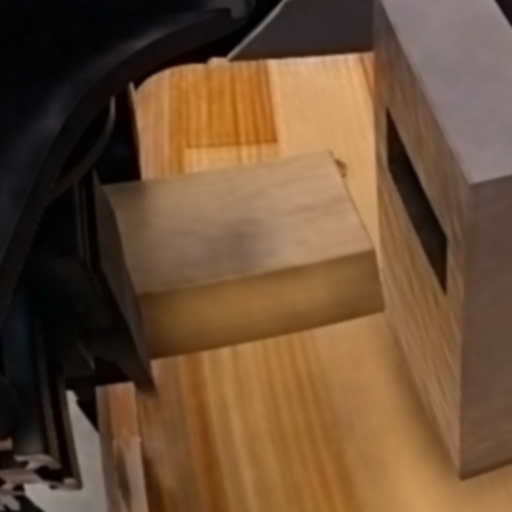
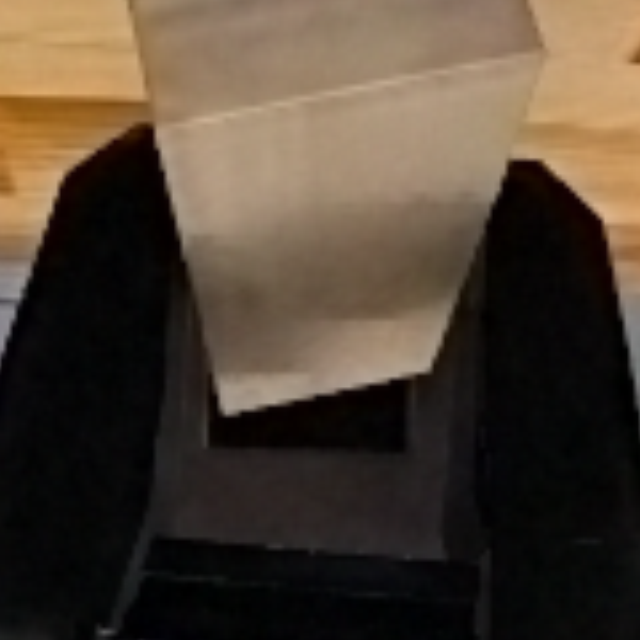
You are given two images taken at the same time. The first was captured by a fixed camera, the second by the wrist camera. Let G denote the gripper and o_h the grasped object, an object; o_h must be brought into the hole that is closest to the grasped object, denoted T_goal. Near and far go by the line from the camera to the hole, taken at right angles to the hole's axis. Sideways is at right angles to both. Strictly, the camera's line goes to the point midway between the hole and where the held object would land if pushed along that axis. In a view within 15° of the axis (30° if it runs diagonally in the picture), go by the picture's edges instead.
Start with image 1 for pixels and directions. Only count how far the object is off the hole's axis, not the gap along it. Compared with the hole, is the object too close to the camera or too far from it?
Too far

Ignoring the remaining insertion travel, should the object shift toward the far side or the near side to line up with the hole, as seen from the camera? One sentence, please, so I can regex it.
It should shift toward the near side.

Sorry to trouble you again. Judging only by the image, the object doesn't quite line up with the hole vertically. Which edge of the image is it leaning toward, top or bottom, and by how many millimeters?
Bottom, 2 mm

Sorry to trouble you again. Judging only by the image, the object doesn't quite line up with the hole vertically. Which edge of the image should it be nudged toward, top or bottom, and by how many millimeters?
Top, 2 mm
